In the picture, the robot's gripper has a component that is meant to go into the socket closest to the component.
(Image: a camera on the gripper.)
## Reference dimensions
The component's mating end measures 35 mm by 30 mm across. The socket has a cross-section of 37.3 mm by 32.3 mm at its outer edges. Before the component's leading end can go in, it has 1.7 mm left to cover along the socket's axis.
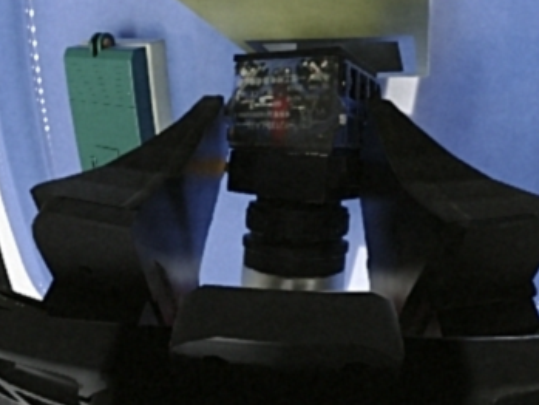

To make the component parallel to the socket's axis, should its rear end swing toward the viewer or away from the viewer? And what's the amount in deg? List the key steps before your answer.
If it were straight, the component would be seen about 75° from end-on
It's seen about 76° from end-on
Its rear end leans 76 - 75 = 1° away from the viewer, so its leading end points toward the viewer
So: 1 degree toward

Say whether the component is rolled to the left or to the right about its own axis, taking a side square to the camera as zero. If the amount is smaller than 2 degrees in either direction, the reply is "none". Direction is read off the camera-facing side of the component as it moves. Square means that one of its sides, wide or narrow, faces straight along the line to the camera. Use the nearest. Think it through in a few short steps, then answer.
Across its leading end, its midline runs from [261, 66] to [361, 59]
Square to the camera, that would run from [252, 59] to [363, 66]
So it's rolled about 28° to the left
So: left

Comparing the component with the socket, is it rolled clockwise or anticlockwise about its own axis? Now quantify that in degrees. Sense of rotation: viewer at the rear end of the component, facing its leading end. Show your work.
Across its leading end, its midline runs from [261, 66] to [361, 59]
Matched to the socket, that would run from [256, 63] to [363, 62]
So it's rolled about 12° anticlockwise
So: 12 degrees anticlockwise

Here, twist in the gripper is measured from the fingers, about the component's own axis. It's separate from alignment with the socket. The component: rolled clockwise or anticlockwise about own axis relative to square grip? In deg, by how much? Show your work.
Across its leading end, its midline runs from [261, 66] to [361, 59]
Square in the fingers, that would run from [252, 59] to [363, 66]
So it's rolled about 28° anticlockwise
So: 28 degrees anticlockwise

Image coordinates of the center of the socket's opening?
[338, 59]

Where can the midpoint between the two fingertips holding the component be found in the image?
[300, 120]

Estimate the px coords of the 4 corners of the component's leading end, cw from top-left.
[233, 53], [340, 45], [377, 71], [285, 76]

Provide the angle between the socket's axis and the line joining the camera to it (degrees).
74

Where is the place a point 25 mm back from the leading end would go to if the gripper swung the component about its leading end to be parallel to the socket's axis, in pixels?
[302, 147]

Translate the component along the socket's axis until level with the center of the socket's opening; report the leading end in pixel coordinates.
[308, 57]
